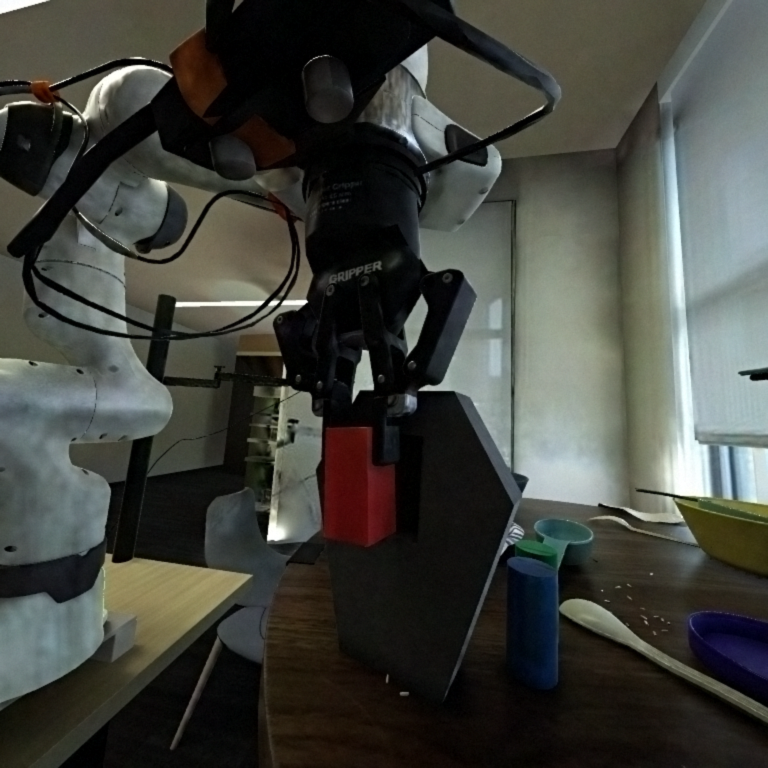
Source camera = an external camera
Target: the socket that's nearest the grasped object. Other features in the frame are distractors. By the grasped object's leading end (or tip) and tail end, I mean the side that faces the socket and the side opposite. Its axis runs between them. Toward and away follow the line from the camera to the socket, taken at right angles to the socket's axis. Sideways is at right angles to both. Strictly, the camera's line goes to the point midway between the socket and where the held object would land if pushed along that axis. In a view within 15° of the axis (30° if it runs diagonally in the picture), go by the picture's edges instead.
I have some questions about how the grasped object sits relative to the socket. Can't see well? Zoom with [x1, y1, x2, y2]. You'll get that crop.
[270, 370, 520, 620]
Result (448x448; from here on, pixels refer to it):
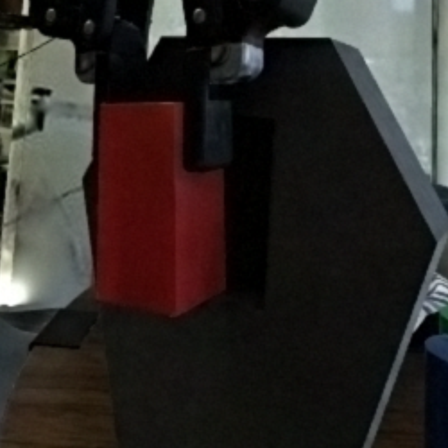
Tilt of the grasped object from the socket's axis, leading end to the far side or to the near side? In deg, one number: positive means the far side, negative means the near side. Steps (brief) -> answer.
If it were straight, the grasped object would be seen about 33° from end-on
It's seen about 34° from end-on
Its tail end leans 34 - 33 = 1° to the far side, so its leading end points to the near side
=> -1
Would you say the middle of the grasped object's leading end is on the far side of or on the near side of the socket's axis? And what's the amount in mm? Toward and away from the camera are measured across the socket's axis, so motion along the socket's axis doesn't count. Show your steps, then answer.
Leading end at (187, 190), socket at (227, 205)
Gap along the axis ≈ 9.3 mm
Pushed straight in, it lands at (201, 187)
Its miss has a component of 21.2 px to the far side
Scale that way ≈ 2.46 px/mm
Offset = 21.2 / 2.46 = 8.6 mm
=> far side, 8.6 mm
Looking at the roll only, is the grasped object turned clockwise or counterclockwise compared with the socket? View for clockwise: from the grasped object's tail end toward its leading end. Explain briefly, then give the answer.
Across its leading end, its midline runs from (186, 102) to (188, 282)
Matched to the socket, that would run from (192, 102) to (182, 281)
So it's rolled about 5° counterclockwise
=> counterclockwise
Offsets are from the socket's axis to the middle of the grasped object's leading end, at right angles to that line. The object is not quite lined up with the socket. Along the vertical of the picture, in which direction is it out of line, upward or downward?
Upward
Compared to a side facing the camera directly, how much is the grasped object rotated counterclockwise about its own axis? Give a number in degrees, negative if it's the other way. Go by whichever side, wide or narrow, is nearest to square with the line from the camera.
-14
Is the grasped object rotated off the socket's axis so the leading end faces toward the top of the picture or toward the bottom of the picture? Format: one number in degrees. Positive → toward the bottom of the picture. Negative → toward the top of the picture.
-1
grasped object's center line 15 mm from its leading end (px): (161, 196)
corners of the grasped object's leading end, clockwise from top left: (152, 103), (223, 102), (226, 289), (152, 276)
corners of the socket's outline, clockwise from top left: (194, 111), (274, 118), (263, 310), (182, 287)
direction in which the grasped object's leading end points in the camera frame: [0.52, 0.12, 0.84]
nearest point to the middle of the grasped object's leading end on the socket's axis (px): (213, 208)
